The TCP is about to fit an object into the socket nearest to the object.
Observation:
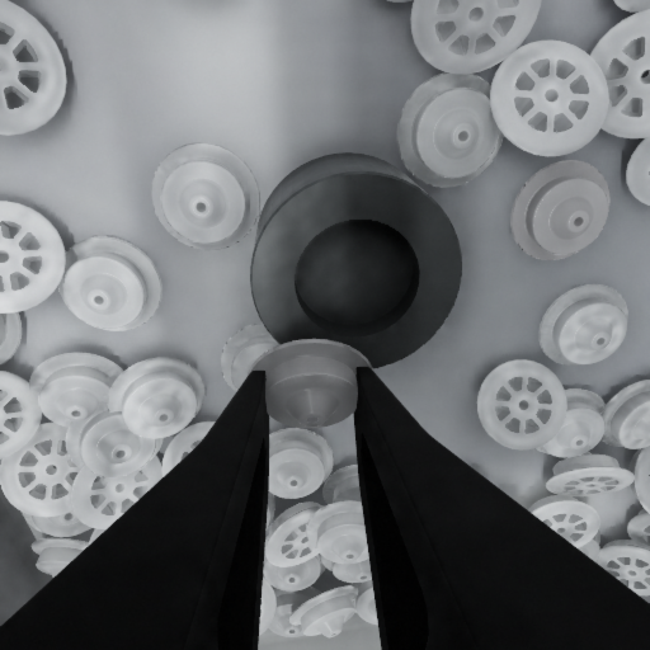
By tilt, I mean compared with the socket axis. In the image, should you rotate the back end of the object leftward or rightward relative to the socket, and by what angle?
Rightward, 4.0°
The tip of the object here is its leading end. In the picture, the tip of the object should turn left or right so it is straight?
left
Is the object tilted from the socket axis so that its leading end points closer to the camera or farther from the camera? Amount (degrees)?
21.4° closer
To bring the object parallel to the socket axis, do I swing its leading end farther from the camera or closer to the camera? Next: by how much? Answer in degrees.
21.4° farther
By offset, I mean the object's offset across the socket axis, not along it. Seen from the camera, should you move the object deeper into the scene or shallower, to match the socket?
Shallower
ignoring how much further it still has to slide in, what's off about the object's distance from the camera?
it's too far
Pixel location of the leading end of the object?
x=310, y=376
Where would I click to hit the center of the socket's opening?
x=357, y=281
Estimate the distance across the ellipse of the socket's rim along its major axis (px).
126
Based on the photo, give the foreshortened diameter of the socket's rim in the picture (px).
116
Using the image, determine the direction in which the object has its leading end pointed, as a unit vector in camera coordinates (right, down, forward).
[-0.06, -0.74, 0.67]
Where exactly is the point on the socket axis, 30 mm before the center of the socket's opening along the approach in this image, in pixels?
x=377, y=340
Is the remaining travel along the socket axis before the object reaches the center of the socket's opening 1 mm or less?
no
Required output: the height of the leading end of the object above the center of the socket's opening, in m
0.0128
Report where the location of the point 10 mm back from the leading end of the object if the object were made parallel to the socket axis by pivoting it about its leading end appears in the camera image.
x=312, y=401
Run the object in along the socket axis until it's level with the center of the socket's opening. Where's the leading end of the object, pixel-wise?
x=308, y=349
